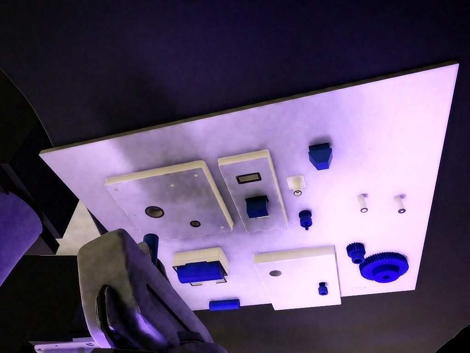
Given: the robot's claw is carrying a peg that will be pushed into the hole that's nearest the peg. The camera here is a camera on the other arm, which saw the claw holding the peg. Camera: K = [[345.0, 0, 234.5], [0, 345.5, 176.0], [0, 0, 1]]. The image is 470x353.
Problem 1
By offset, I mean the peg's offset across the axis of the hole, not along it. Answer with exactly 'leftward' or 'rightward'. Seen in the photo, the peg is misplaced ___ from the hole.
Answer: rightward
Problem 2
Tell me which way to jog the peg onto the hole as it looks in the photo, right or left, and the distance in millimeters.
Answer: Left, 2.7 millimeters
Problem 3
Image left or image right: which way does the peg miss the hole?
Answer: Image right
